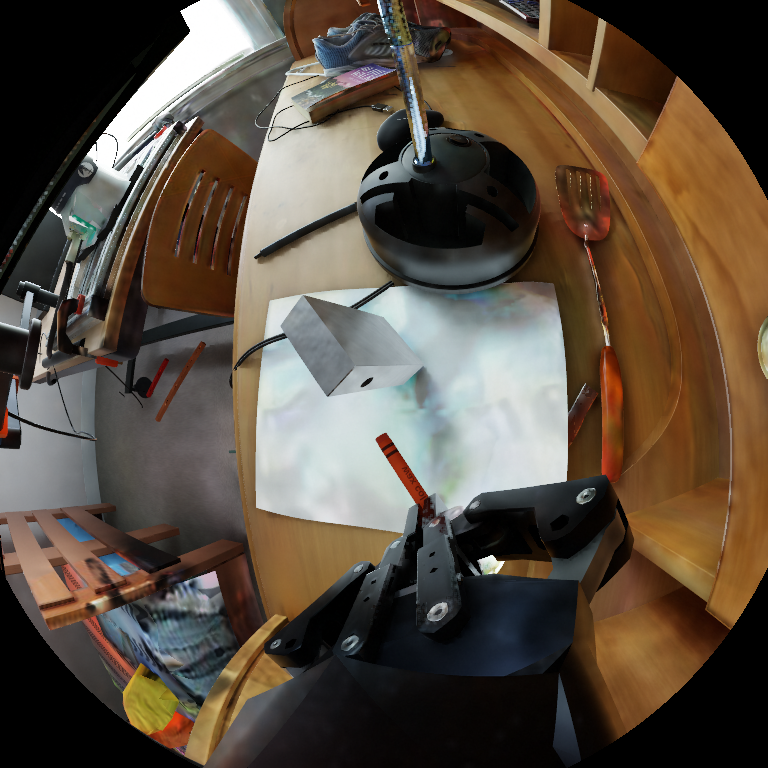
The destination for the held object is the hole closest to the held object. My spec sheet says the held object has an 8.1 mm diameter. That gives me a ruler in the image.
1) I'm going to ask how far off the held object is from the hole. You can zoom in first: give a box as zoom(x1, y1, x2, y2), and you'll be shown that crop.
zoom(280, 330, 430, 480)
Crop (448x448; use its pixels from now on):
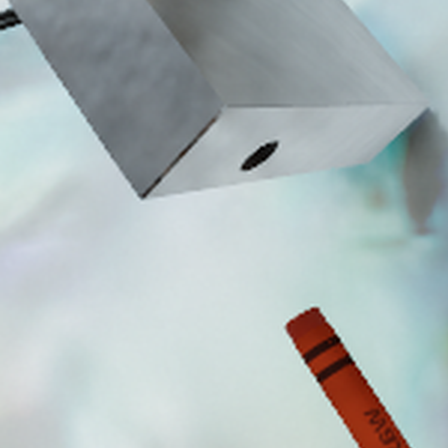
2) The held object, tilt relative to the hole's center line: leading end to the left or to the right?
right
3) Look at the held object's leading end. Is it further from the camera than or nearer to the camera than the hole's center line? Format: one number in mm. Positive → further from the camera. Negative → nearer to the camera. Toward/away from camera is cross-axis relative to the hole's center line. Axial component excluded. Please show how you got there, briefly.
Leading end at [300, 316], hole at [259, 156]
Gap along the axis ≈ 31.1 mm
Pushed straight in, it lands at [207, 190]
Its miss has a component of 4.1 px nearer to the camera
Scale that way ≈ 1.46 px/mm
Offset = 4.1 / 1.46 = 2.8 mm
Answer: -2.8
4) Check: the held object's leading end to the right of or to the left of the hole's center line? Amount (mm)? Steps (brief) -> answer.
Leading end at [300, 316], hole at [259, 156]
Gap along the axis ≈ 31.1 mm
Pushed straight in, it lands at [207, 190]
Its miss has a component of 62.2 px to the left
Scale that way ≈ 5.01 px/mm
Offset = 62.2 / 5.01 = 12.4 mm
Answer: left, 12.4 mm
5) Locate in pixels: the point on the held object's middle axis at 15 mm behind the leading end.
[342, 382]
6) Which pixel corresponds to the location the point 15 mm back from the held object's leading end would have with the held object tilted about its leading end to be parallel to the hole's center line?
[347, 379]
